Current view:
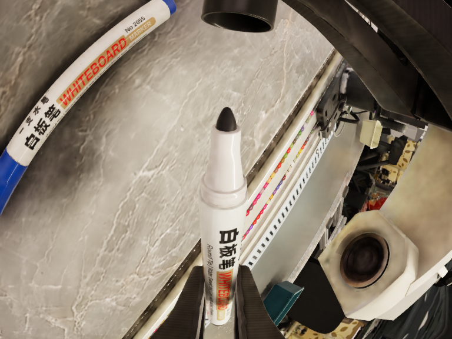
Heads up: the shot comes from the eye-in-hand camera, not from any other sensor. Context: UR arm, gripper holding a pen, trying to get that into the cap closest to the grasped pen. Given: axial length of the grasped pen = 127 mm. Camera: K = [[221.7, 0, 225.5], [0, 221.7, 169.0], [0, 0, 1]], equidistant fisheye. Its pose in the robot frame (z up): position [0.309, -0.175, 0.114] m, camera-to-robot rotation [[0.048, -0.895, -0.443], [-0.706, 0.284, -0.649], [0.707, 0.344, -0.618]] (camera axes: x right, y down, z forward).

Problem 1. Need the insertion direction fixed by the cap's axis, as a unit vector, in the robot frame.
[0.99, -0.12, 0.02]
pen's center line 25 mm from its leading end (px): [223, 196]
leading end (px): [227, 107]
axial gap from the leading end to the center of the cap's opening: 17.4 mm
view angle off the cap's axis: 74°

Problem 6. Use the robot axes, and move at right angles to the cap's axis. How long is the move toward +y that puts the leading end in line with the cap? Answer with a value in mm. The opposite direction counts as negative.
+3.7

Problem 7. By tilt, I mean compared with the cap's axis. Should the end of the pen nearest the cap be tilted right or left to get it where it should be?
right
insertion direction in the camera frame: [0.15, -0.91, -0.38]

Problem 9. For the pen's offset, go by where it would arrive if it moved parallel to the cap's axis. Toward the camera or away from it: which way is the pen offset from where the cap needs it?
Away

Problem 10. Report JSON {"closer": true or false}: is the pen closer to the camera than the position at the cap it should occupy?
{"closer": false}

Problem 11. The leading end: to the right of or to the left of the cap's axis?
right

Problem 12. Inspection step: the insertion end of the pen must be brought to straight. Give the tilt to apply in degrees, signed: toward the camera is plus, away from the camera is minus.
-11°

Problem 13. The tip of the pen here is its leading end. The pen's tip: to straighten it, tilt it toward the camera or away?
Away, by 11°.
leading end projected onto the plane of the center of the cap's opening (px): [239, 29]
